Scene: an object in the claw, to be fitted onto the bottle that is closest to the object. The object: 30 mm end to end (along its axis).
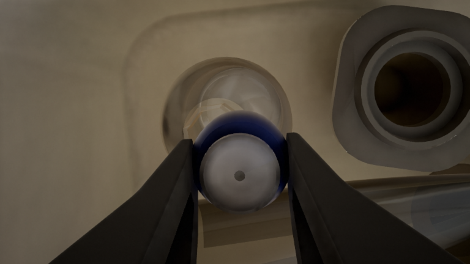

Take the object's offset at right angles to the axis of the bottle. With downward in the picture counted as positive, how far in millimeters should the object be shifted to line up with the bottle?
-4 mm
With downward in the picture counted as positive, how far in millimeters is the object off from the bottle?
+4 mm
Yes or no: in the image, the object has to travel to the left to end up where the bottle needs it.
Yes
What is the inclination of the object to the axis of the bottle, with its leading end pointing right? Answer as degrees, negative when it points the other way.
-2
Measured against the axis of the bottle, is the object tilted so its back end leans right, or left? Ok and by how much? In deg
Right, 2°
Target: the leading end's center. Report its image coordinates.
x=241, y=155
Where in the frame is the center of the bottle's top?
x=214, y=136
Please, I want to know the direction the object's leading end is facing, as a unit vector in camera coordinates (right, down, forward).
[0.02, -0.10, 0.99]
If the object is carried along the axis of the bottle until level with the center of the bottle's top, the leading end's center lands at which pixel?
x=243, y=147
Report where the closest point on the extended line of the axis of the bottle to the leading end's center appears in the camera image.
x=208, y=142
